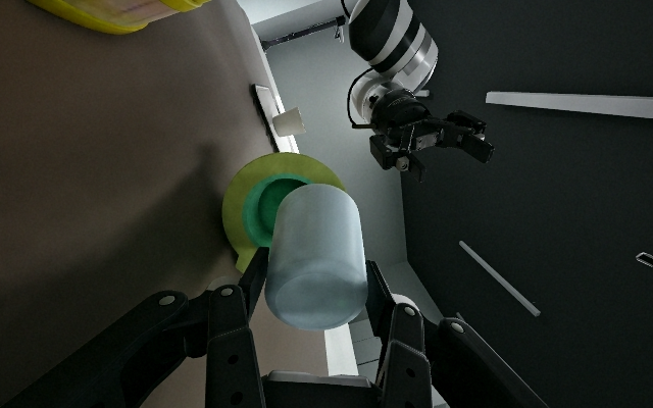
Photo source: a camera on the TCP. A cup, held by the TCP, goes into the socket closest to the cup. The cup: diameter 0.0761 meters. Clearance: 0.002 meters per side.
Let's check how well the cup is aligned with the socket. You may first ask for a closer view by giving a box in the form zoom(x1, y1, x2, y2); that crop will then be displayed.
zoom(210, 110, 480, 380)
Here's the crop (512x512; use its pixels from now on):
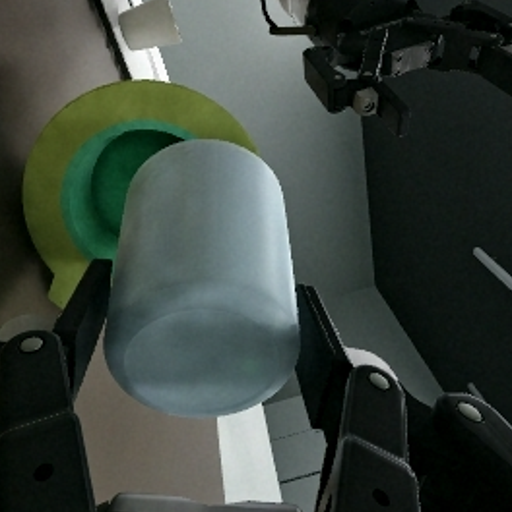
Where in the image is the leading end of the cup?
[205, 212]
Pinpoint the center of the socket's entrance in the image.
[147, 205]
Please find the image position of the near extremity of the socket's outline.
[169, 133]
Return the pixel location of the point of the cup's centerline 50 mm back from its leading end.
[203, 284]
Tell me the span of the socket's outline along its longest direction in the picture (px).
155 px
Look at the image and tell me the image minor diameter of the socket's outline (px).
146 px
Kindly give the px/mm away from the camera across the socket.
1.8
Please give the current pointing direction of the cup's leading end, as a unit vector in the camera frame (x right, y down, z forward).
[-0.03, -0.44, 0.90]
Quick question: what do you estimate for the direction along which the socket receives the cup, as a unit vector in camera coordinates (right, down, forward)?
[-0.03, -0.20, 0.98]
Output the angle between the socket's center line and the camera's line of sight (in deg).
19 degrees
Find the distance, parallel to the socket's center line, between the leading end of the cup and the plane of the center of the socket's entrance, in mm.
Hard to tell at this size: roughly 12 to 33 mm. A closer look would help.
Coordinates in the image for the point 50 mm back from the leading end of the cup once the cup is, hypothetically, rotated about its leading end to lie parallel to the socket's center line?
[203, 254]
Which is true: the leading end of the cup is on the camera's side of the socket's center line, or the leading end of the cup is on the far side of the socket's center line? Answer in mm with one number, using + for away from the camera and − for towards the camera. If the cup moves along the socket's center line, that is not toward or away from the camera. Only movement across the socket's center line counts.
-10.5
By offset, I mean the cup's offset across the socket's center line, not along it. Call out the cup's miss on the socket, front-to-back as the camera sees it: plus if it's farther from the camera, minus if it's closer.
-10.5 mm
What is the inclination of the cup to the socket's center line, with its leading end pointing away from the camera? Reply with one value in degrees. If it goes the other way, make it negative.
-14
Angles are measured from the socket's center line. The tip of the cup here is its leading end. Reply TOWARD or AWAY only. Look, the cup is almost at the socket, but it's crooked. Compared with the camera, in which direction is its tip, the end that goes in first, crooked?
TOWARD
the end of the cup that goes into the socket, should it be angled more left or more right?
right
